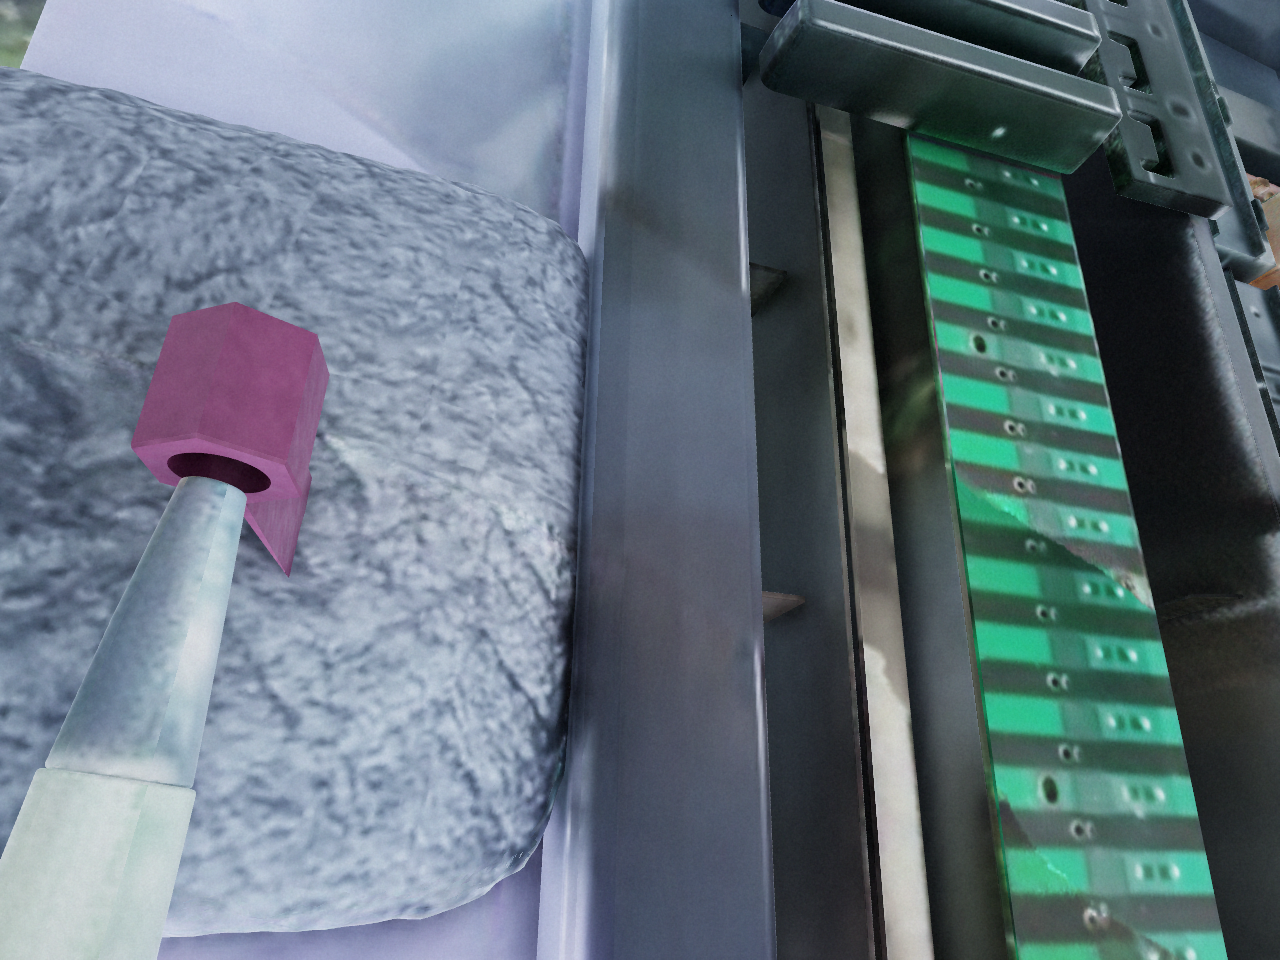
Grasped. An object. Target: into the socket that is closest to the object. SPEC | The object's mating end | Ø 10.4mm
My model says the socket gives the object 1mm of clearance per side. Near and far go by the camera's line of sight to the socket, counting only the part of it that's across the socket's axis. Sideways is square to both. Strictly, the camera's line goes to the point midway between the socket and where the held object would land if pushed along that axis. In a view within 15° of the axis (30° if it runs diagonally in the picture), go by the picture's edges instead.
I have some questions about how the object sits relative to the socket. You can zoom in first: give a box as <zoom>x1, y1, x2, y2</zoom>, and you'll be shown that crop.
<zoom>0, 350, 480, 830</zoom>
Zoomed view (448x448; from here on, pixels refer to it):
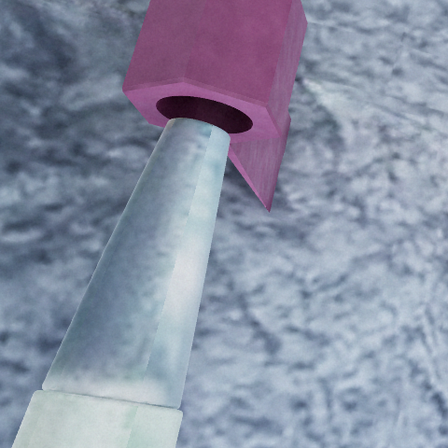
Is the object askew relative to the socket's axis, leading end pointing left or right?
right
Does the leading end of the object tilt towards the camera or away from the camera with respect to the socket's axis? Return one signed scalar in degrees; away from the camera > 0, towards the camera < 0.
-2.5
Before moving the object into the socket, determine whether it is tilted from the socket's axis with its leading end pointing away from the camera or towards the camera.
towards
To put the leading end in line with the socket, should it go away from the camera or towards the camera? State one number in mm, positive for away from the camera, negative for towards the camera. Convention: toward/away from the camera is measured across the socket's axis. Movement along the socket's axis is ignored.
0.1
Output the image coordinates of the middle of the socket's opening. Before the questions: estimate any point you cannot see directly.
(205, 115)
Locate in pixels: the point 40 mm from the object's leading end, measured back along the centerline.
(89, 440)
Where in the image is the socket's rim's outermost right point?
(252, 126)
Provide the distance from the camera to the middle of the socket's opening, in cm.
12.5 cm
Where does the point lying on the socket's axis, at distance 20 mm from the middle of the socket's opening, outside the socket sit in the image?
(166, 257)
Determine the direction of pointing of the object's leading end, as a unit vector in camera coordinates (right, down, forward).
[0.13, -0.90, 0.41]
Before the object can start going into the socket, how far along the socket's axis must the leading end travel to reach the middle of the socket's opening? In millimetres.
2.1 mm
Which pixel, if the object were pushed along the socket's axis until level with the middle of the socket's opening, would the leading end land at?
(204, 115)
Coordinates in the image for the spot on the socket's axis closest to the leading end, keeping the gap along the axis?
(201, 129)
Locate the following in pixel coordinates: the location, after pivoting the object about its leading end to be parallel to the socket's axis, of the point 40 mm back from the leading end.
(113, 442)
